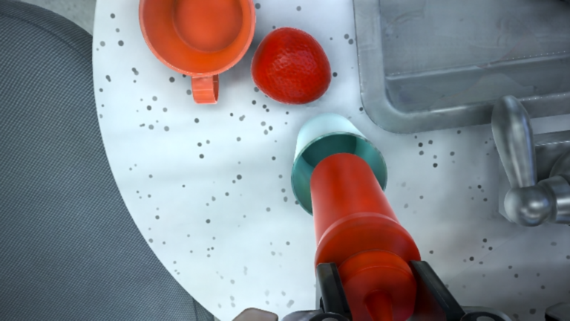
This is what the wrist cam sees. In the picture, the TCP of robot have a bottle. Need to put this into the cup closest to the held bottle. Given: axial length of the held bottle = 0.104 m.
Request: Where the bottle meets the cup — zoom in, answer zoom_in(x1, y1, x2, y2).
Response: zoom_in(220, 61, 480, 321)
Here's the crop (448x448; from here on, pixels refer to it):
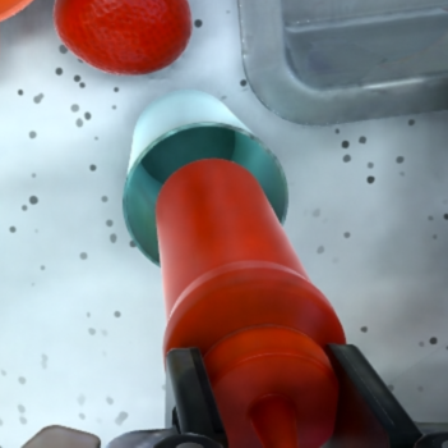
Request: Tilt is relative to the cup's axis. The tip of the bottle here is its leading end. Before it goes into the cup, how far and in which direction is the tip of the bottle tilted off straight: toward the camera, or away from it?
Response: 5° toward the camera
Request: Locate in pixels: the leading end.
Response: [209, 207]
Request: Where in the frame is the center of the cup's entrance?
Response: [205, 203]
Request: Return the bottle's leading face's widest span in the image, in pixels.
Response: 109
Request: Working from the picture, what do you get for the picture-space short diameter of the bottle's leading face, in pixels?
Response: 97
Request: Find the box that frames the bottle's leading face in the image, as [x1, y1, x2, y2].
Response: [155, 156, 263, 255]
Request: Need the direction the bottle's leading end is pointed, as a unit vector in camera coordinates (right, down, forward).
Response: [-0.02, -0.39, 0.92]
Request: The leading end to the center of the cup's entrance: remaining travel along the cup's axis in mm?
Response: 3.6 mm
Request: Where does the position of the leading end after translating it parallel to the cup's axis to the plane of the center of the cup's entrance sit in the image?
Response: [208, 202]
